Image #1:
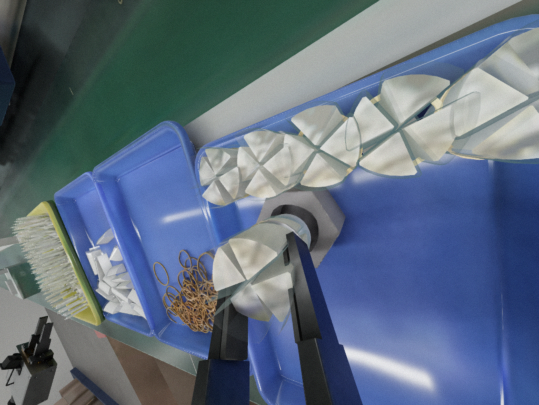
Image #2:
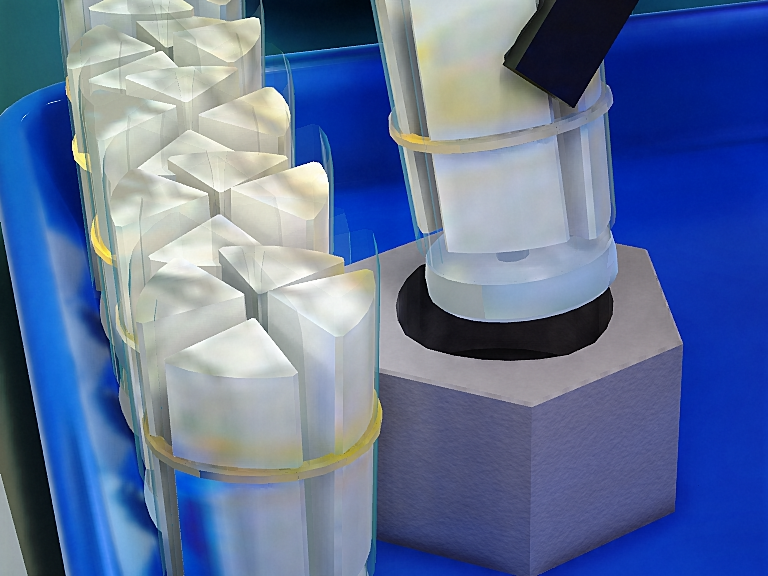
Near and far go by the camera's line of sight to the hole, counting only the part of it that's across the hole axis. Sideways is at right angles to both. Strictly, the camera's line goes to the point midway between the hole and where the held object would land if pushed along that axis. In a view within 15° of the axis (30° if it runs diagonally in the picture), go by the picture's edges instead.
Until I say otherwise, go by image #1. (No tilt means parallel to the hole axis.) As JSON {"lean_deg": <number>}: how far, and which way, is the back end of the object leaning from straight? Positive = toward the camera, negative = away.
{"lean_deg": 10}
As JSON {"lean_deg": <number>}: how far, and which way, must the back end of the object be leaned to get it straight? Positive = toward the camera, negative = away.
{"lean_deg": -10}
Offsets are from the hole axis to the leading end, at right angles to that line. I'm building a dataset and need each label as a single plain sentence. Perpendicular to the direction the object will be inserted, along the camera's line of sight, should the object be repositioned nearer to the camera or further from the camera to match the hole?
It should be repositioned nearer to the camera.
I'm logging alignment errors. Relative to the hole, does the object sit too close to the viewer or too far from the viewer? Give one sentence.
It sits too far from the viewer.
